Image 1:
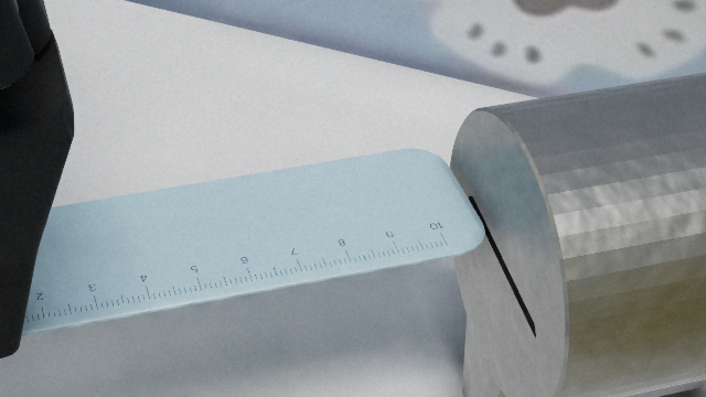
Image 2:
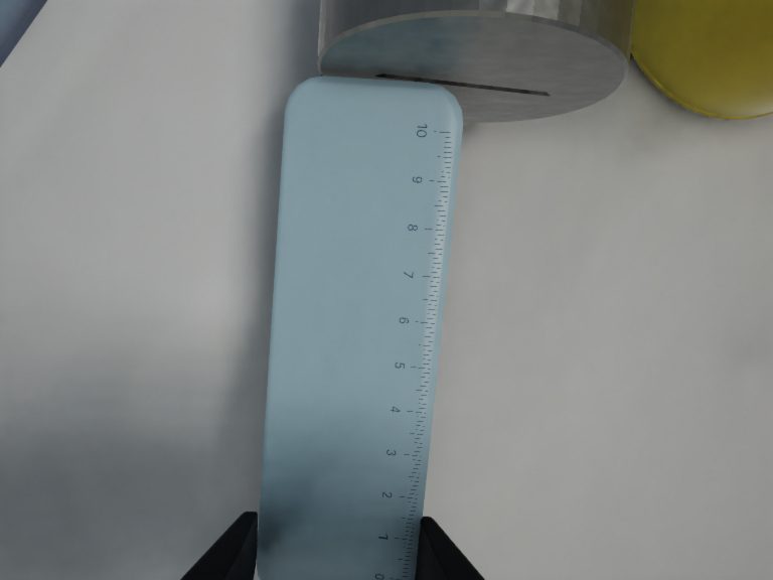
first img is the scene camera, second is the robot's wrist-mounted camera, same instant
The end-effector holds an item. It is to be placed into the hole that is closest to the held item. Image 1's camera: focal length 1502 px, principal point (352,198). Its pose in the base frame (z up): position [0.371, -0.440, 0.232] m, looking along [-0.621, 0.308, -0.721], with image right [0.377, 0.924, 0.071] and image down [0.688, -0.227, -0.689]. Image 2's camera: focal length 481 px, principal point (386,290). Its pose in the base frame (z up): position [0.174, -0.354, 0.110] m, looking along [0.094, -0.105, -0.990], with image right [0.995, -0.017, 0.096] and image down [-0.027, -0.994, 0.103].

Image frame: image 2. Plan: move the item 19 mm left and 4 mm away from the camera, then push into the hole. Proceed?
No. That move goes the wrong way. Twist the item 10° clockwise, as seen from its rear end. Shift the item 19 mm right and 4 mm away from the camera. Then slide it straight in.
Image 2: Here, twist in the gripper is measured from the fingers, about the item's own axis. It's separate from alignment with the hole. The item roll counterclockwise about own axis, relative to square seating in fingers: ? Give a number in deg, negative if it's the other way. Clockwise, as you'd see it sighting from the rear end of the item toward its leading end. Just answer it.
+10
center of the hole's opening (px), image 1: (501,261)
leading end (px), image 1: (464,191)
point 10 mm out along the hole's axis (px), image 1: (455,270)
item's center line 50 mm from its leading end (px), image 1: (232,232)
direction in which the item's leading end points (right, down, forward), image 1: [0.96, -0.17, 0.23]
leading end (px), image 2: (375,78)
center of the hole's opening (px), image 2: (465,84)
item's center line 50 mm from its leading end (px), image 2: (356,314)
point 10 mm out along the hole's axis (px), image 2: (460,132)
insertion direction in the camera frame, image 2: [0.08, -0.99, -0.10]
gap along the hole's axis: 1 mm
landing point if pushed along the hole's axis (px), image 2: (376,72)
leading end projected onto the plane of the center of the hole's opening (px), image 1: (470,190)
